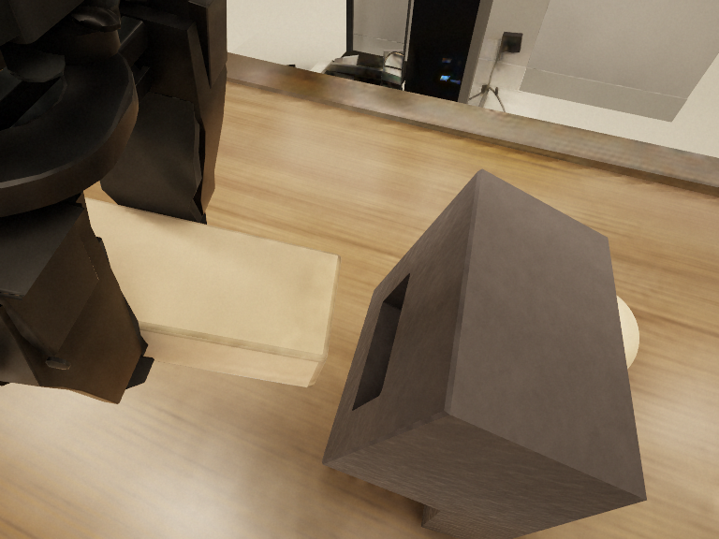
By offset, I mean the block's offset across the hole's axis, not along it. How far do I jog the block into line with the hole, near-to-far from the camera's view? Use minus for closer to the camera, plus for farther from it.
+2.7 mm
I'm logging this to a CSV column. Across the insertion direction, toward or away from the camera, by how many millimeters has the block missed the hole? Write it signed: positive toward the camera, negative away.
2.7
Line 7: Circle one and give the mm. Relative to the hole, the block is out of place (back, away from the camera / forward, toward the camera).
Forward, toward the camera, 2.7 mm
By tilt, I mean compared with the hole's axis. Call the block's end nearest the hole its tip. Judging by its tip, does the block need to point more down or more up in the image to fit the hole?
down
